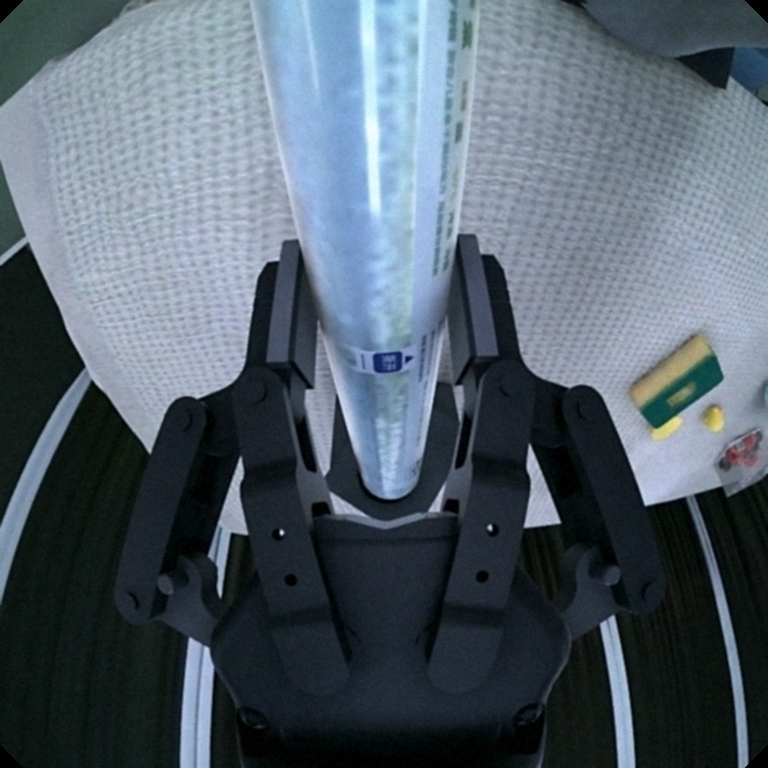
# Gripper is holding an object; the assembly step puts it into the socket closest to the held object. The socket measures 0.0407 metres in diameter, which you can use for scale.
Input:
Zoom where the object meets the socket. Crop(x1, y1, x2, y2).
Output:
crop(300, 380, 470, 550)
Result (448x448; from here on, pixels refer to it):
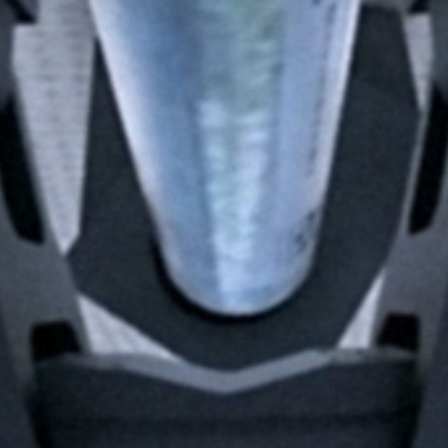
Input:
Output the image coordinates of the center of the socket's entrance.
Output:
(229, 244)
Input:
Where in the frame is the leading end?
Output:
(238, 242)
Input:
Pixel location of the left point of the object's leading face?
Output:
(162, 242)
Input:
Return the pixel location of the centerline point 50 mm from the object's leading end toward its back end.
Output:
(234, 164)
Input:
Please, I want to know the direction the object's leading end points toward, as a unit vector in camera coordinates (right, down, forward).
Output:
[0.03, 0.53, 0.85]
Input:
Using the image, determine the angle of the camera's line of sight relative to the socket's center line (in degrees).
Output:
9.2 degrees
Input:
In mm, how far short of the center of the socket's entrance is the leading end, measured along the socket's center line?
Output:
Can't tell exactly from nearly end-on: probably 0 to 8 mm. A side view would help.
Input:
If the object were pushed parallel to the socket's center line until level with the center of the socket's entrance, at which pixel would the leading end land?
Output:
(237, 244)
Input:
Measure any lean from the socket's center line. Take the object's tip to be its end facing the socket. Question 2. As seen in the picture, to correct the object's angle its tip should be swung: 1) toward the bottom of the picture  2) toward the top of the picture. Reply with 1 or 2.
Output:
2
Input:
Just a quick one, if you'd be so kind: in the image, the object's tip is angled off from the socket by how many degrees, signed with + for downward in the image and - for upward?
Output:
+9.0°
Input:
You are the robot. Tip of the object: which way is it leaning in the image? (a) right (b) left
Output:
a
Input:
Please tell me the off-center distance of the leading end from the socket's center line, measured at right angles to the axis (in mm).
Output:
2.2 mm
